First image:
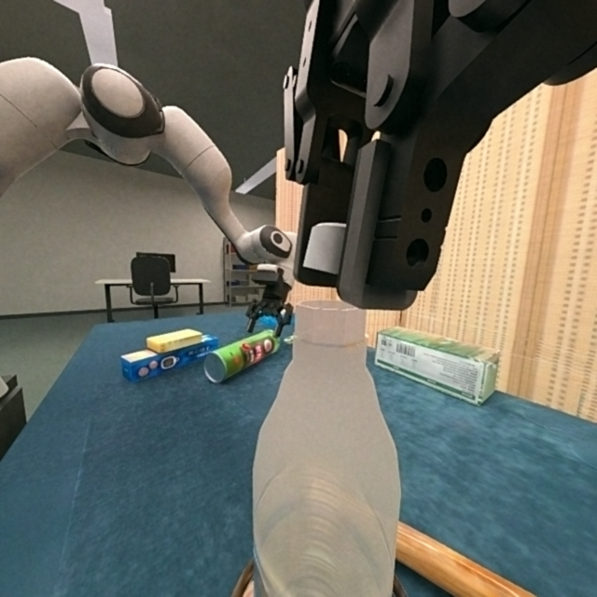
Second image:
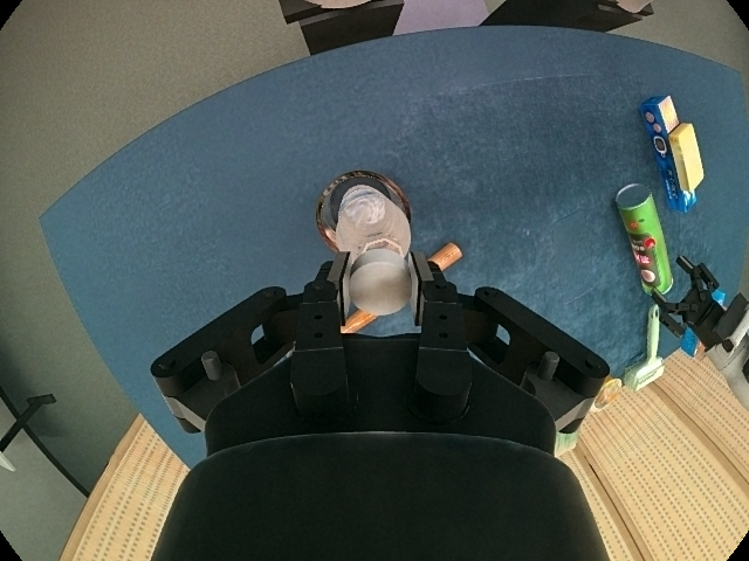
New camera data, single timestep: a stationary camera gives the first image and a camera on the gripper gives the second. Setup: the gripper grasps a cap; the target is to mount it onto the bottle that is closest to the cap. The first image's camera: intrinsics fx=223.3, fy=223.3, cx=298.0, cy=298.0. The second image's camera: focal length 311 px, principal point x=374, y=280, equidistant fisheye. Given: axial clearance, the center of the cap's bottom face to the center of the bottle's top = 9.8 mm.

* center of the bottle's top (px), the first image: x=330, y=304
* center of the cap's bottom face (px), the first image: x=346, y=276
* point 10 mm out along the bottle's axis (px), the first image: x=331, y=275
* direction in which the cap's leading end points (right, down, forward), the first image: [-0.23, 0.96, 0.14]
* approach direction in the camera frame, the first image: [-0.03, 0.99, 0.12]
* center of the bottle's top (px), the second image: x=382, y=260
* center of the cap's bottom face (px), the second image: x=380, y=275
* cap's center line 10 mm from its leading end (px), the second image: x=380, y=286
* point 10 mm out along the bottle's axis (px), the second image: x=384, y=266
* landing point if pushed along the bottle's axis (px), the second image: x=378, y=269
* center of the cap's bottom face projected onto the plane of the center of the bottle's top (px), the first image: x=344, y=304
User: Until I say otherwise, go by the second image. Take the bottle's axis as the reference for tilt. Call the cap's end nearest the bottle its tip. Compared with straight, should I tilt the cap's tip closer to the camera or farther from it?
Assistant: Farther from the camera.
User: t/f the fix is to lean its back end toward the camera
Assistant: true
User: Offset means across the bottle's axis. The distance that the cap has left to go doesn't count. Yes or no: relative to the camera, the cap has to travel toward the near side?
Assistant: Yes
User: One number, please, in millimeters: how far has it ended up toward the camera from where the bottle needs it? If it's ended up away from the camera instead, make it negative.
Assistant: -3.9 mm
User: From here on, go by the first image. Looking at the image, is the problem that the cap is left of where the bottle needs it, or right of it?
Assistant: It's right of it.
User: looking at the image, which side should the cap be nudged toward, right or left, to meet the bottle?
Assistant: left
